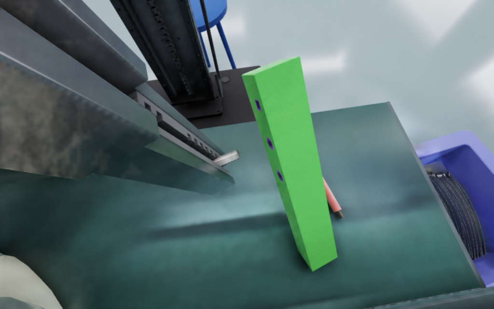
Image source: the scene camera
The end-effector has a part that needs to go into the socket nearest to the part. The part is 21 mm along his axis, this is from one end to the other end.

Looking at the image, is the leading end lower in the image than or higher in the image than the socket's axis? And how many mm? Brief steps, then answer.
Leading end at (238, 153), socket at (269, 143)
Gap along the axis ≈ 13.2 mm
Pushed straight in, it lands at (266, 141)
Its miss has a component of 3.7 px toward the top of the picture
Scale that way ≈ 2.39 px/mm
Offset = 3.7 / 2.39 = 1.5 mm
=> Higher, 1.5 mm

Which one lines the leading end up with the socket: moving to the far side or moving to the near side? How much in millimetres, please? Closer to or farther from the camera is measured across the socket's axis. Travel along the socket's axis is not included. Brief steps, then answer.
Leading end at (238, 153), socket at (269, 143)
Gap along the axis ≈ 13.2 mm
Pushed straight in, it lands at (266, 141)
Its miss has a component of 1.9 px to the far side
Scale that way ≈ 0.62 px/mm
Offset = 1.9 / 0.62 = 3.1 mm
=> Near side, 3.1 mm
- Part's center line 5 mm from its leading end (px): (227, 158)
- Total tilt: 11 degrees
